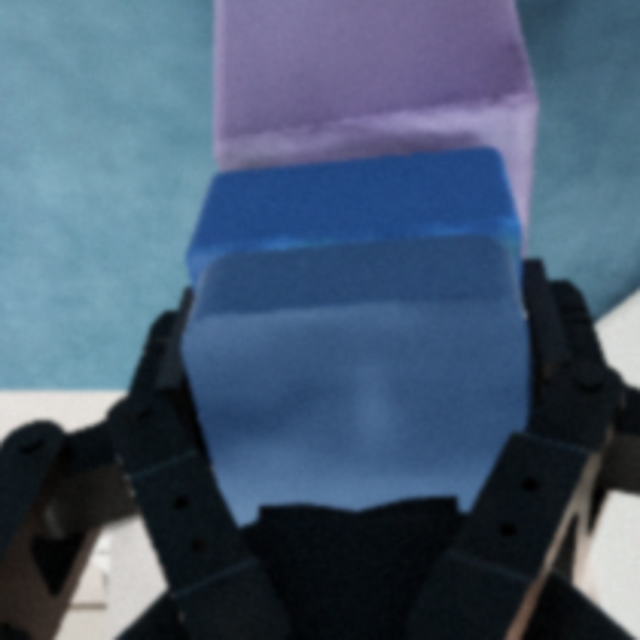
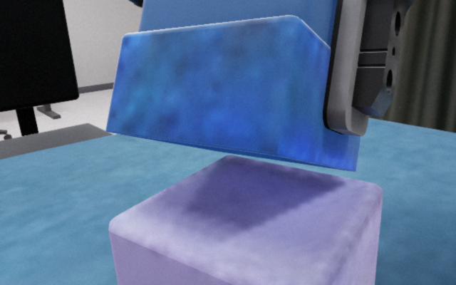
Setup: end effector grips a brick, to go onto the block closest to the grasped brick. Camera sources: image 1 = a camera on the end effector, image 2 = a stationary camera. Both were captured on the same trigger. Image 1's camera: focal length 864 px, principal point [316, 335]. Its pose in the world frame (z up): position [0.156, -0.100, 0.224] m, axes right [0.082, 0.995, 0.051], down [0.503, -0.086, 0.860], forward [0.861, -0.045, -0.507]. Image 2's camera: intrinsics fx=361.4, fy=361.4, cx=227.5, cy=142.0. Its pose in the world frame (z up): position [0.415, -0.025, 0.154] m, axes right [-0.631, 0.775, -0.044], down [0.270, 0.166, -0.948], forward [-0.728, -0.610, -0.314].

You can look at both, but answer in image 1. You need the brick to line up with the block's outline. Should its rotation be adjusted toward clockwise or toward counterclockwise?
It should be adjusted toward counterclockwise.

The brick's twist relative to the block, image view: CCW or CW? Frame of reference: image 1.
CW
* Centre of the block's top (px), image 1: [387, 230]
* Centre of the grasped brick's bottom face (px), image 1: [365, 283]

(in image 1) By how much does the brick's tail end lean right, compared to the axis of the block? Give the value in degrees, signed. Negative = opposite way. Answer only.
-3
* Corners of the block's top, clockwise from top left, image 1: [214, 156], [537, 107], [523, 287], [278, 319]
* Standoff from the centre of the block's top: 15 mm
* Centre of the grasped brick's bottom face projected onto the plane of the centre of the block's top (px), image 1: [360, 231]
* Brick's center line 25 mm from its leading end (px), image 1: [365, 348]
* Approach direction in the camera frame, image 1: [-0.05, -0.86, 0.51]

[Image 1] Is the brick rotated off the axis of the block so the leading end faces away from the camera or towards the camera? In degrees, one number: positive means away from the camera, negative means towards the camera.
24

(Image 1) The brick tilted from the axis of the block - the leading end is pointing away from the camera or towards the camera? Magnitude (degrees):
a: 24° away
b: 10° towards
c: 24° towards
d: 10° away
a
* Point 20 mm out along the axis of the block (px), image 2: [251, 143]
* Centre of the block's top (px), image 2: [253, 199]
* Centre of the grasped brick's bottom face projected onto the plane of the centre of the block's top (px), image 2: [238, 193]
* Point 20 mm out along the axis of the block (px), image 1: [395, 298]
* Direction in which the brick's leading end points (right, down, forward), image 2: [-0.16, 0.99, -0.04]
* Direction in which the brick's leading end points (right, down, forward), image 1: [0.05, -0.59, 0.80]
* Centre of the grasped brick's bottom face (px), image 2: [237, 153]
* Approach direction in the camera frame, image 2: [0.04, 0.95, 0.31]

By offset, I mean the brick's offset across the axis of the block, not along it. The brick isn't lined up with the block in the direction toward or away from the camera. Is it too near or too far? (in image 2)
Too far
